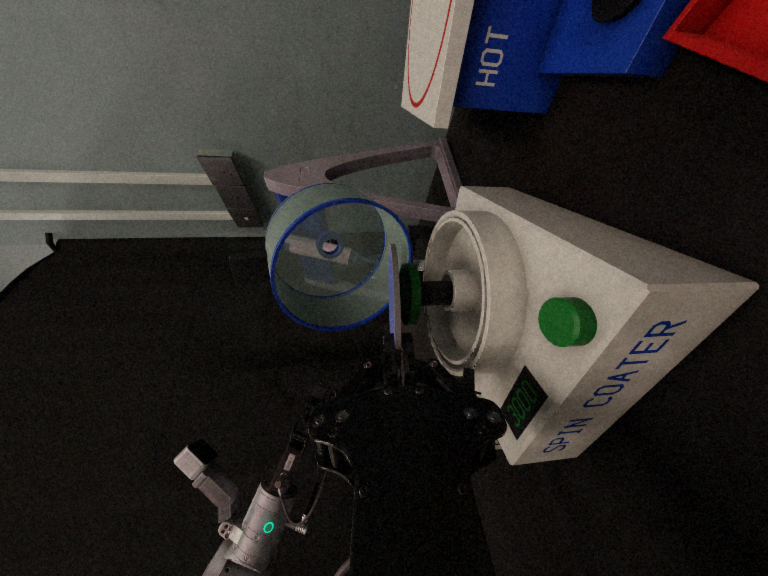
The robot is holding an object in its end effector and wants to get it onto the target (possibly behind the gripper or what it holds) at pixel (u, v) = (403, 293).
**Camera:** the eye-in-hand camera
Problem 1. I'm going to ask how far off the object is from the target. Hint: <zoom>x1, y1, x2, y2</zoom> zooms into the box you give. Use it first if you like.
<zoom>320, 220, 520, 420</zoom>
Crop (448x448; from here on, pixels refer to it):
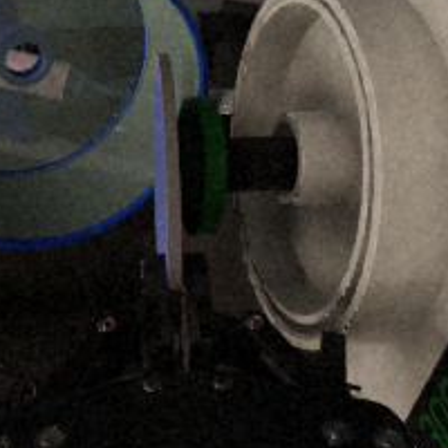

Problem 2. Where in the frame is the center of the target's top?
[187, 165]

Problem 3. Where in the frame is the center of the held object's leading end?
[169, 199]

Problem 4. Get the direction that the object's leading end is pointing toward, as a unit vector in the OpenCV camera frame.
[1.00, -0.03, 0.01]

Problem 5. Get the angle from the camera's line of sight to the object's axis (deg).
86.7 degrees

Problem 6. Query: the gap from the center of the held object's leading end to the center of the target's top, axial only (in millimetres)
7.8 mm

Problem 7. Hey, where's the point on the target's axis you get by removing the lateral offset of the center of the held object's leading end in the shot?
[167, 166]

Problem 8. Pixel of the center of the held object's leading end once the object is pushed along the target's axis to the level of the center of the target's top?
[189, 198]

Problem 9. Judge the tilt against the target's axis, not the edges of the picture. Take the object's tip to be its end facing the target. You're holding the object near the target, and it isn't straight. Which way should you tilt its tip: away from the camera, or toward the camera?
away

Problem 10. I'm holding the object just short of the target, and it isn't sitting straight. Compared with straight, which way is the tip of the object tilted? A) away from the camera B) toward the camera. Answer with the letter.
B

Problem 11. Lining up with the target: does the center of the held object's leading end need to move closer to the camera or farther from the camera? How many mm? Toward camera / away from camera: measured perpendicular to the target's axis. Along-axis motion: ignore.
Can't tell exactly from this view: somewhere between 2.0 mm closer and 15.0 mm farther. I'd look again from closer, or from another side.
